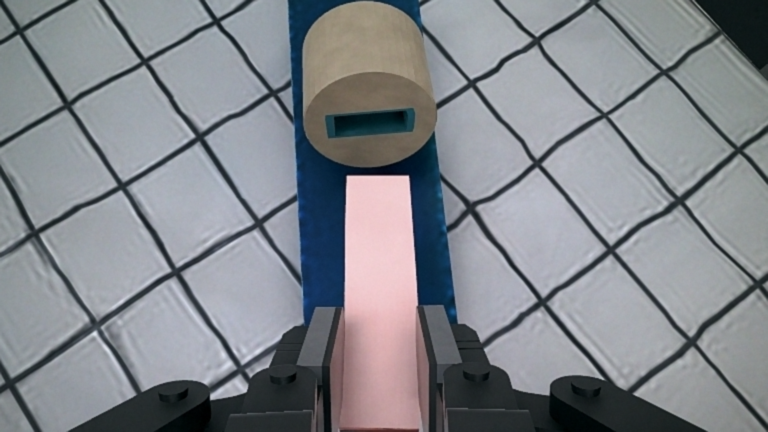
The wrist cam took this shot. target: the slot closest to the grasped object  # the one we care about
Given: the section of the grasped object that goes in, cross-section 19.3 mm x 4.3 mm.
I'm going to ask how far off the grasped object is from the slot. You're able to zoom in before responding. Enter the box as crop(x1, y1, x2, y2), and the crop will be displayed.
crop(180, 0, 550, 370)
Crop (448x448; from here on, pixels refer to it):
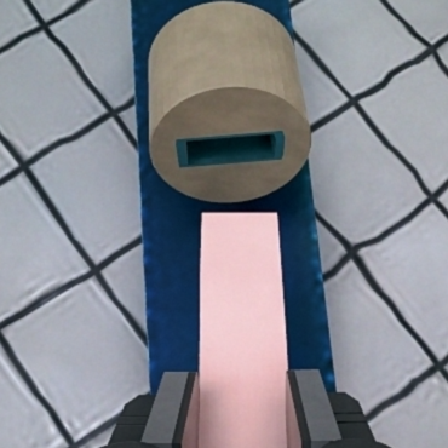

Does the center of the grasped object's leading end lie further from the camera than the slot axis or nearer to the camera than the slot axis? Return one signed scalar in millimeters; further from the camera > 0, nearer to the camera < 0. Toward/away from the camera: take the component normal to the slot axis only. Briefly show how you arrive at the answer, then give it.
Leading end at (240, 216), slot at (231, 149)
Gap along the axis ≈ 21.3 mm
Pushed straight in, it lands at (233, 155)
Its miss has a component of 6.1 px further from the camera
Scale that way ≈ 2.68 px/mm
Offset = 6.1 / 2.68 = 2.3 mm
So: +2.3

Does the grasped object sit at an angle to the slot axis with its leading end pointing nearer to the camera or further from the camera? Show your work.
Leading end at (240, 216)
50 mm back along its center line: (242, 407)
If it were straight, that would be at (259, 396)
The difference has a component of 11.1 px further from the camera
At about 2.09 px/mm, that's 11.1 / 2.09 = 5.3 mm
Its back end leans asin(5.3 / 50) = 6° that way, so its leading end points nearer to the camera
So: nearer

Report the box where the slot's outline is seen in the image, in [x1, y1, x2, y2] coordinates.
[184, 133, 275, 164]

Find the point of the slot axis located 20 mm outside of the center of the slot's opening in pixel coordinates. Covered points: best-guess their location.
(236, 206)

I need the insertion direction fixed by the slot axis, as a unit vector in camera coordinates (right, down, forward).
[-0.09, -0.80, 0.60]

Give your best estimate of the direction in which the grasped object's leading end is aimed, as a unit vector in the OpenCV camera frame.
[-0.01, -0.86, 0.51]

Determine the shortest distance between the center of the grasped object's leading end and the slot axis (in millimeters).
2.3
